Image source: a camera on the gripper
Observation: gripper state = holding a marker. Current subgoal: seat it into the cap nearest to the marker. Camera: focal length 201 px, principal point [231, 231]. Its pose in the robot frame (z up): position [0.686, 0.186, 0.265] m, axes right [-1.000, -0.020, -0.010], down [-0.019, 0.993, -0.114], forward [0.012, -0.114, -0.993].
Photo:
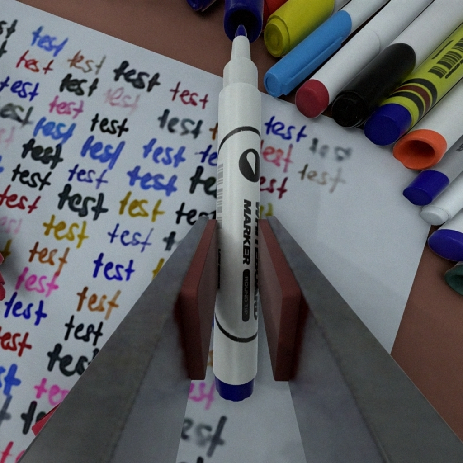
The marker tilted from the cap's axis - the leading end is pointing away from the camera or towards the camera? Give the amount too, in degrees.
1° towards

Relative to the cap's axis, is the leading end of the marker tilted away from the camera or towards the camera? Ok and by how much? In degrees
1° towards

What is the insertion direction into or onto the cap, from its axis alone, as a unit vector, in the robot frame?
[-0.06, -0.99, 0.09]

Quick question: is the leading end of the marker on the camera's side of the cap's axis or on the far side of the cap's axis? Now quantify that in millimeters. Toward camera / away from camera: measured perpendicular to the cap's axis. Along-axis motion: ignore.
10 mm to the camera's side

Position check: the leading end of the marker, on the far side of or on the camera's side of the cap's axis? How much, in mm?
10 mm to the camera's side

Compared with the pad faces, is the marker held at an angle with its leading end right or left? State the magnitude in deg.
1° right

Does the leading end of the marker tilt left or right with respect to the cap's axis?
Left

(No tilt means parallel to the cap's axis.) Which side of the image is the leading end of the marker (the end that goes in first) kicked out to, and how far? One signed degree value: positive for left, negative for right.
3°

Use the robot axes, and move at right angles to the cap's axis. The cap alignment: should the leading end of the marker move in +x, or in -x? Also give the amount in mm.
0 mm

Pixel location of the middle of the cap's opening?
[242, 27]

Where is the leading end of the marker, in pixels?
[241, 25]

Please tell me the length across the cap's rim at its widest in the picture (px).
34

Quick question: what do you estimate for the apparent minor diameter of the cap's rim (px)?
32

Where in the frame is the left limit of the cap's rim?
[226, 25]

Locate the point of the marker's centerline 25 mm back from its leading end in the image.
[240, 92]

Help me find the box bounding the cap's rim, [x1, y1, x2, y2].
[226, 9, 258, 42]

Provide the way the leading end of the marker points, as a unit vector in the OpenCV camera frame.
[0.02, -1.00, 0.00]

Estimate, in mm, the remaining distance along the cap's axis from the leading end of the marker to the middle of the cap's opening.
9 mm

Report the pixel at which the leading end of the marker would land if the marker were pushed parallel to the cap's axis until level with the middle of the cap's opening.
[243, 1]

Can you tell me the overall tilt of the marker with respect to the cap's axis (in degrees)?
4
